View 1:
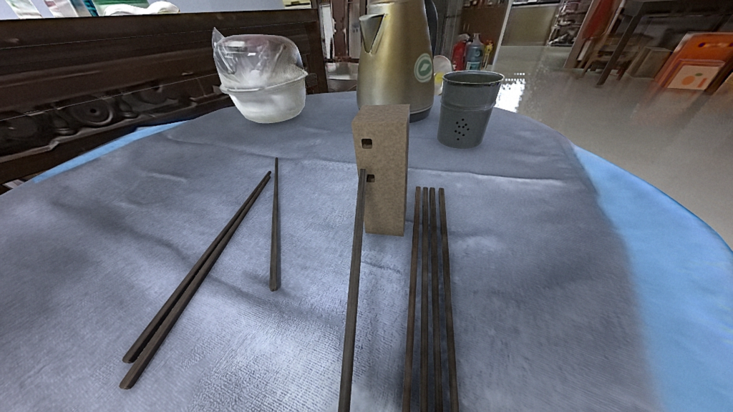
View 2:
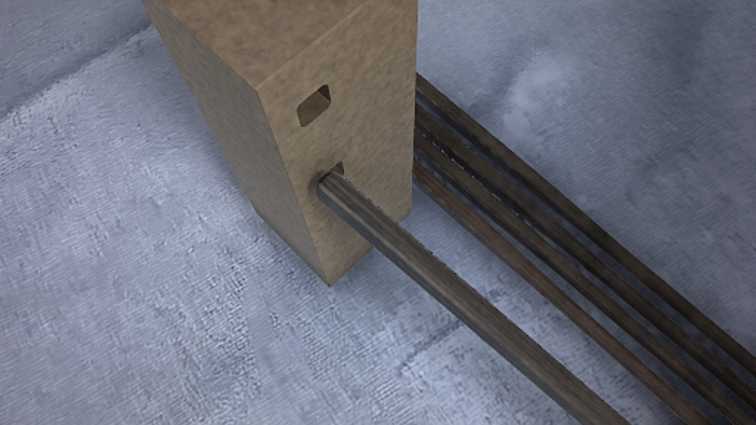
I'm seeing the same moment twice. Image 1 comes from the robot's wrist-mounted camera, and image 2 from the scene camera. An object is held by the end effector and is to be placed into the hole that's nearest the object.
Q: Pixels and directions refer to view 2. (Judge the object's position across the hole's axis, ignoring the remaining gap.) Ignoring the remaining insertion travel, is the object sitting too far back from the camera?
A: No.
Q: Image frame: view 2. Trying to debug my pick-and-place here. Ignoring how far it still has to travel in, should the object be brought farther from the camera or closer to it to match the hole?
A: Farther
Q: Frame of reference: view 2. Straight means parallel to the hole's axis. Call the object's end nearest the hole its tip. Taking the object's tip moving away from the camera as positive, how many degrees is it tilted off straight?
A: -17°
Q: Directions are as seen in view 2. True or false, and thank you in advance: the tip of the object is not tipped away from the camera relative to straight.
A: True
